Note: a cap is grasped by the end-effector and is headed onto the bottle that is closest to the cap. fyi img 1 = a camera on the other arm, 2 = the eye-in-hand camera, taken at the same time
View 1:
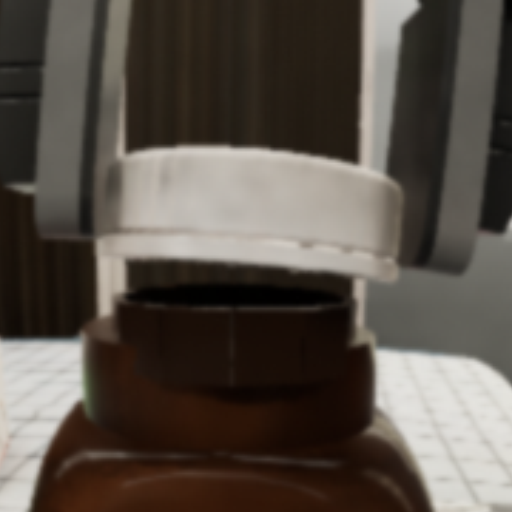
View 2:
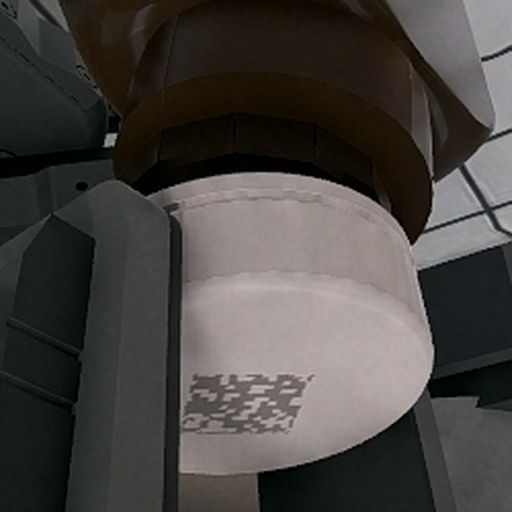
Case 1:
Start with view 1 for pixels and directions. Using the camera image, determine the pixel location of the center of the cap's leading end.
(247, 265)
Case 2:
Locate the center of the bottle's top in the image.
(234, 294)
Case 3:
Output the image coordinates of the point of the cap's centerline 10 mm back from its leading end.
(254, 192)
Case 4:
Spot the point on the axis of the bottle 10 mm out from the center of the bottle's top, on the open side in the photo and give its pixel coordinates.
(235, 221)
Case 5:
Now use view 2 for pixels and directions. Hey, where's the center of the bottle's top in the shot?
(249, 243)
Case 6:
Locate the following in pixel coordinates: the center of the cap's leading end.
(244, 286)
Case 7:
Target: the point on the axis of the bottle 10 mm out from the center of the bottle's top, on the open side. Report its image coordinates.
(245, 320)
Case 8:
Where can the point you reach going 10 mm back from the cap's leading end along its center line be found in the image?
(250, 368)
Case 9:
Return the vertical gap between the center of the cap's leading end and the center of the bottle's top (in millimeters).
4.1
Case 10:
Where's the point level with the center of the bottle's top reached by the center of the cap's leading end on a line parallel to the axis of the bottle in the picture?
(246, 256)
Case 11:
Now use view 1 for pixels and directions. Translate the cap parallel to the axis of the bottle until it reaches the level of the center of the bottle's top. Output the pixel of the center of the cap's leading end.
(247, 296)
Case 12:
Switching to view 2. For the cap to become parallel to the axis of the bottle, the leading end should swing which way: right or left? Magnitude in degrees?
6° right
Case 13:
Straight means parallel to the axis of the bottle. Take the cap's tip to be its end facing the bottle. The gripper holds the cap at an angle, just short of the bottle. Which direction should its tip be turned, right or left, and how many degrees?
Right, 6 degrees
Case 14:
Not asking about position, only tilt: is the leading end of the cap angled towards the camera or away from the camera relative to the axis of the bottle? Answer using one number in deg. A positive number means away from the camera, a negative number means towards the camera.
0
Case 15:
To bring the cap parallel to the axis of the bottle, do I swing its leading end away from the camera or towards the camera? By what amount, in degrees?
0°
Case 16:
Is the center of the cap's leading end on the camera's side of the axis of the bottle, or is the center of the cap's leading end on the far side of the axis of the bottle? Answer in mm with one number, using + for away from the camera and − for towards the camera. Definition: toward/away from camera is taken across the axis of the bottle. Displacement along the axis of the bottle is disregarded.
2.4
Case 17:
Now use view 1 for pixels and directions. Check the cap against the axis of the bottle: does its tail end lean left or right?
right
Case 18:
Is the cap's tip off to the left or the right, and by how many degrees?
The left, 4°
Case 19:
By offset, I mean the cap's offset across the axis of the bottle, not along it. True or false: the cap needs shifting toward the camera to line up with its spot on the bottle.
False
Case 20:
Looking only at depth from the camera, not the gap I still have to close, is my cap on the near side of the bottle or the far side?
It's on the near side.
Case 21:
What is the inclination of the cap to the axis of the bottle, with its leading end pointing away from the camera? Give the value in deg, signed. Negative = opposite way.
-5
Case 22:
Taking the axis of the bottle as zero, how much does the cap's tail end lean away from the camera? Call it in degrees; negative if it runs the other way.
5
